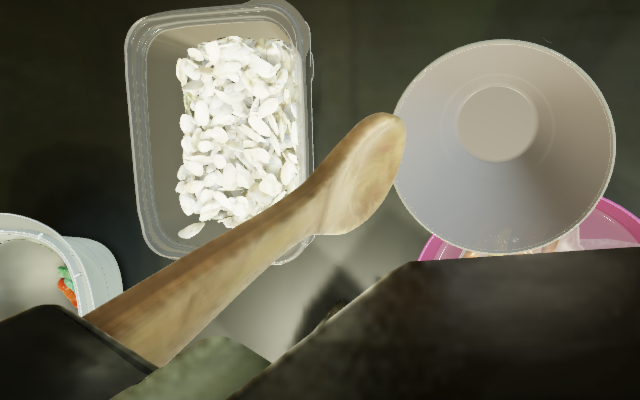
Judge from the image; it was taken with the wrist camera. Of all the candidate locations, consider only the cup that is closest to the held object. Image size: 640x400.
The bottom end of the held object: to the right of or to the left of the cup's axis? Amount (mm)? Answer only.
left, 43.8 mm
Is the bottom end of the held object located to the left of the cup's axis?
yes
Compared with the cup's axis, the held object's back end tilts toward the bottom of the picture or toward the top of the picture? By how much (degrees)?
down, 4.0°
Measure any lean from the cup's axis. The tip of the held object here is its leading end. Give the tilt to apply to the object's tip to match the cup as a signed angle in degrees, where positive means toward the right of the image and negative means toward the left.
-4.0°
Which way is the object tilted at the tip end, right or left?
Right
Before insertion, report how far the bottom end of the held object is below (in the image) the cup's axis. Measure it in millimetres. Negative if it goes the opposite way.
2.9
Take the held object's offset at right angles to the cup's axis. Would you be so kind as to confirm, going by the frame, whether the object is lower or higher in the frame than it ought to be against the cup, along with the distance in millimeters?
Lower, 2.9 mm
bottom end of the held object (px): (395, 155)
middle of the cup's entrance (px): (495, 150)
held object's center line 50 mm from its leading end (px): (365, 180)
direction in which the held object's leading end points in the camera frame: [0.35, -0.26, 0.90]
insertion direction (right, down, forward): [0.29, -0.20, 0.94]
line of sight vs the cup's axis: 6.7°
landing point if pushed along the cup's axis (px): (398, 153)
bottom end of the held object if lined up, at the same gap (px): (495, 152)
